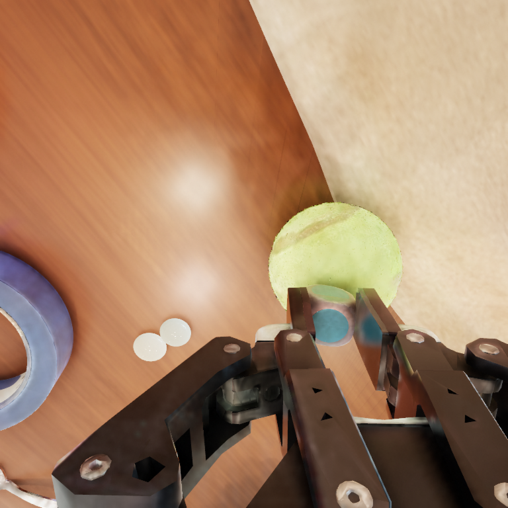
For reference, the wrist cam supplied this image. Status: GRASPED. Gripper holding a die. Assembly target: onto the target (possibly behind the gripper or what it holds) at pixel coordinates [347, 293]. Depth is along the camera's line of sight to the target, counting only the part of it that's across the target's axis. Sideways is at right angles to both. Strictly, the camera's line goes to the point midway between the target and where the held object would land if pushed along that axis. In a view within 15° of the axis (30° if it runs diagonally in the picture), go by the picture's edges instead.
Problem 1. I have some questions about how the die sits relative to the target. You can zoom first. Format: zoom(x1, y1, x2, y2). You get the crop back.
zoom(270, 240, 390, 360)
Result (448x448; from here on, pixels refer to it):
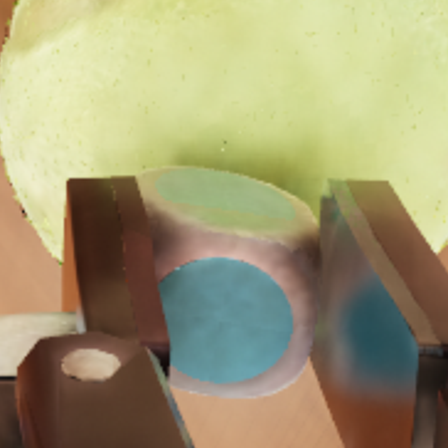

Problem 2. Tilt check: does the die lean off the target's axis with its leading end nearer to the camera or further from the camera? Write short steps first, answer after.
If it were straight, the die would be seen about 29° from end-on
It's seen about 23° from end-on
Its rear end leans 29 - 23 = 6° nearer to the camera, so its leading end points further from the camera
Answer: further

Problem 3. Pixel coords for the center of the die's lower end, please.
[202, 241]

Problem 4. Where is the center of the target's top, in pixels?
[289, 201]

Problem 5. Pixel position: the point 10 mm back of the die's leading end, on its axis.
[214, 275]

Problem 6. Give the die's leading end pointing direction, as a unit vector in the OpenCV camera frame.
[0.02, -0.25, 0.97]

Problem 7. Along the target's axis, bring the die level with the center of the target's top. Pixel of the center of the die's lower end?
[200, 236]
